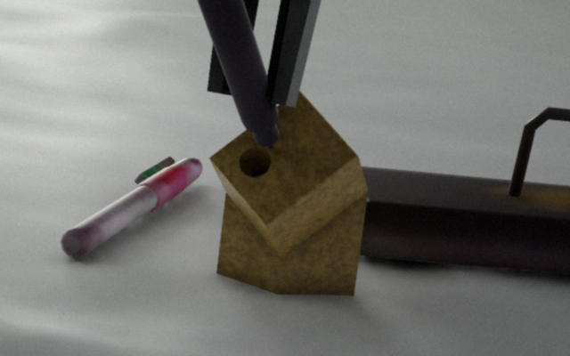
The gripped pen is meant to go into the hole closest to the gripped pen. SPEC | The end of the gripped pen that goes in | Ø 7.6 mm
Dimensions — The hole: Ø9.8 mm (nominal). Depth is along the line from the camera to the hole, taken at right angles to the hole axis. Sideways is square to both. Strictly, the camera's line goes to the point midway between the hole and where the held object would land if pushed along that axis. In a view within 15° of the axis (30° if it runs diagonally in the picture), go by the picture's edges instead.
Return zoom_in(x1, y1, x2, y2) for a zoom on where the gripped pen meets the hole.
zoom_in(220, 100, 320, 200)
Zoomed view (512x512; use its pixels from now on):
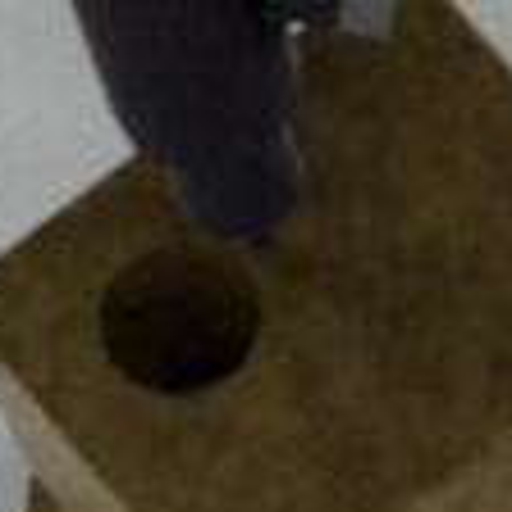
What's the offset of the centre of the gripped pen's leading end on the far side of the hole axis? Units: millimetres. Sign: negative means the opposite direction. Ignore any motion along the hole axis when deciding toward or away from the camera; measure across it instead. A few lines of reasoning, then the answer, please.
Leading end at (259, 242), hole at (179, 318)
Gap along the axis ≈ 1.0 mm
Pushed straight in, it lands at (262, 249)
Its miss has a component of 31.8 px farther from the camera
Scale that way ≈ 15.0 px/mm
Offset = 31.8 / 15.0 = 2.1 mm
So: 2.1
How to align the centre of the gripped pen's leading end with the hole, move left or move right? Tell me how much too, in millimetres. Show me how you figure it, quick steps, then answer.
Leading end at (259, 242), hole at (179, 318)
Gap along the axis ≈ 1.0 mm
Pushed straight in, it lands at (262, 249)
Its miss has a component of 102.7 px right
Scale that way ≈ 16.82 px/mm
Offset = 102.7 / 16.82 = 6.1 mm
So: 6.1 mm left
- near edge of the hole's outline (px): (208, 387)
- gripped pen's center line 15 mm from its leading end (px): (220, 129)
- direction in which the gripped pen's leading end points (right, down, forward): [0.14, 0.42, 0.90]
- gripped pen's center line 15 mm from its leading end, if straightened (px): (217, 136)
